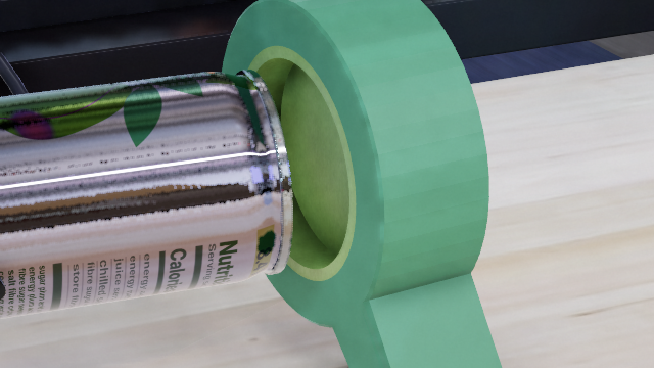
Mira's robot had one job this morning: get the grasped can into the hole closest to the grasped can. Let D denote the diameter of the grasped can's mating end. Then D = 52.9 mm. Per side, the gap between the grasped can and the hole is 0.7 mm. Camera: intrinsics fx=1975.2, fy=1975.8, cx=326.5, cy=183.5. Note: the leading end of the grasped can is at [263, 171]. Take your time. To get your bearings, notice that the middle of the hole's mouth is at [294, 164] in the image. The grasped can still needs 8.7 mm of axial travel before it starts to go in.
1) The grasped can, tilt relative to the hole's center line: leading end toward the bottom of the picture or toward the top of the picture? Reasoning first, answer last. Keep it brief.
Leading end at [263, 171]
50 mm back along its center line: [66, 198]
If it were straight, that would be at [79, 212]
The difference has a component of 16.9 px toward the top of the picture
At about 4.15 px/mm, that's 16.9 / 4.15 = 4.1 mm
Its back end leans asin(4.1 / 50) = 5° that way, so its leading end points toward the bottom of the picture
=> down

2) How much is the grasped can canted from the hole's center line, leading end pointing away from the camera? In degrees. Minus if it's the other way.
-11

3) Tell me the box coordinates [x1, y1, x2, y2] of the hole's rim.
[244, 58, 349, 268]

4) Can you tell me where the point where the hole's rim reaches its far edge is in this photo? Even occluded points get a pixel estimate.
[250, 174]

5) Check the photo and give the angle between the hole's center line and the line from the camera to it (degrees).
64

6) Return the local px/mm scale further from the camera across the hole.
1.8

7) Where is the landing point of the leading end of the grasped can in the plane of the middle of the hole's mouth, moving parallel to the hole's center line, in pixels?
[294, 164]
